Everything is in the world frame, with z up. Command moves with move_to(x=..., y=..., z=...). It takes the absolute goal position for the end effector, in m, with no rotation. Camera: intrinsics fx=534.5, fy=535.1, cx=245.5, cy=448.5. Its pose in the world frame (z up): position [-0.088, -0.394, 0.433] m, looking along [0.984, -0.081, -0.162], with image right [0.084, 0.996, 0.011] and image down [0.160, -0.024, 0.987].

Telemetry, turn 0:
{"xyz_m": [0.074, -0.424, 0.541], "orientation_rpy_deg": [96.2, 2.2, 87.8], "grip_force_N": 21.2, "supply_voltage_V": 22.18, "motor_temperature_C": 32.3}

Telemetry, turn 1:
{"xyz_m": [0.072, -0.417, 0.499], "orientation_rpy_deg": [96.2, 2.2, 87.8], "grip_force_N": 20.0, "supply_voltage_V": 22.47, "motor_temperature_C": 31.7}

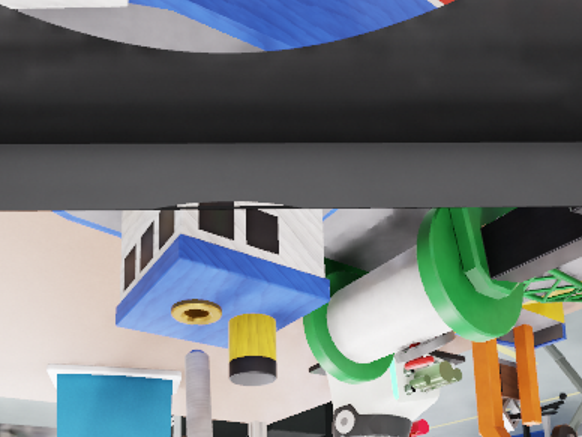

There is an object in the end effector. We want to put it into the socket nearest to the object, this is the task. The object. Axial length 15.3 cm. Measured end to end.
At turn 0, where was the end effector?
[0.074, -0.424, 0.541]
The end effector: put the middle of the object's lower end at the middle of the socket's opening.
move_to(x=0.073, y=-0.417, z=0.486)
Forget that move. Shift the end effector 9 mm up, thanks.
move_to(x=0.072, y=-0.417, z=0.508)
